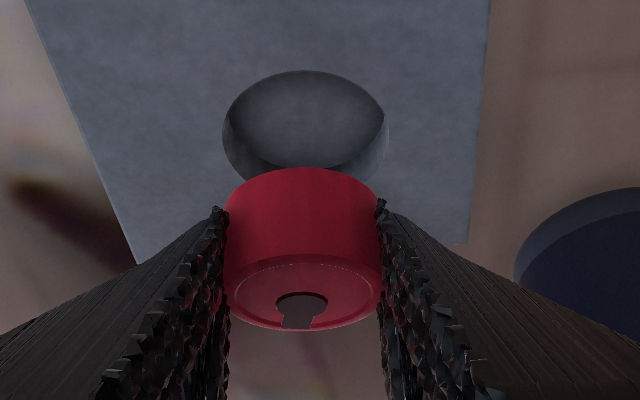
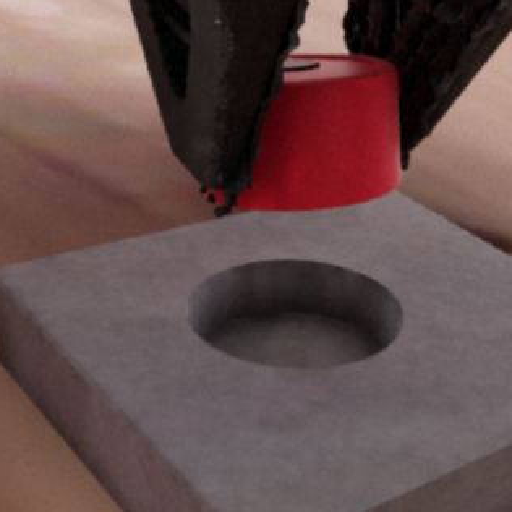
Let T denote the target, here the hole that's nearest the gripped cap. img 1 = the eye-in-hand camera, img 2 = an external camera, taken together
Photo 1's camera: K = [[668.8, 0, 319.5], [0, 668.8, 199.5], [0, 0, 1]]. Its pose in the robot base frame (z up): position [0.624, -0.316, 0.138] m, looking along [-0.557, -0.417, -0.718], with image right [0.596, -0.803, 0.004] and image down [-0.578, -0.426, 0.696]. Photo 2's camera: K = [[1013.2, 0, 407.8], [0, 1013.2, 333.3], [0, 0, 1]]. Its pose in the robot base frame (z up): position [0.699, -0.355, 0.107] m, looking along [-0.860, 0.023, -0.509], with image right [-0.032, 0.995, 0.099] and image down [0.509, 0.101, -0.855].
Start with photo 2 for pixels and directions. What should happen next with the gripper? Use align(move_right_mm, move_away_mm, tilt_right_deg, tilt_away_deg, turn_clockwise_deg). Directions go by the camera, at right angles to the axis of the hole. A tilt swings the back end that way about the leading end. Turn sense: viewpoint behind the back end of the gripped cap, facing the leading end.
align(-0.2, -0.6, 7, -8, 0)
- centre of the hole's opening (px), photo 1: (305, 141)
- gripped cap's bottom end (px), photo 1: (302, 214)
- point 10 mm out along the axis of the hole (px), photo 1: (305, 170)
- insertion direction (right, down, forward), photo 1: [0.00, -0.70, 0.72]
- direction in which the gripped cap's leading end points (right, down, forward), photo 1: [-0.03, -0.82, 0.58]
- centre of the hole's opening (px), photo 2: (296, 309)
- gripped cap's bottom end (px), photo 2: (303, 185)
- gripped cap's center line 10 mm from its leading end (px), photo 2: (299, 124)
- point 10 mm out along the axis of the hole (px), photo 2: (298, 258)
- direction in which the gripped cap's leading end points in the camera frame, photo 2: [0.03, 0.92, 0.39]
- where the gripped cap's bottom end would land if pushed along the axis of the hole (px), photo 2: (297, 307)
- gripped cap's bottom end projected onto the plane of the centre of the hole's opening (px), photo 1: (303, 142)
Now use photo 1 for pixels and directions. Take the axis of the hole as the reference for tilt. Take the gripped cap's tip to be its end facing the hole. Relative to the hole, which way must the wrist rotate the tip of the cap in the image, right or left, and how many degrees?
Right, 2 degrees
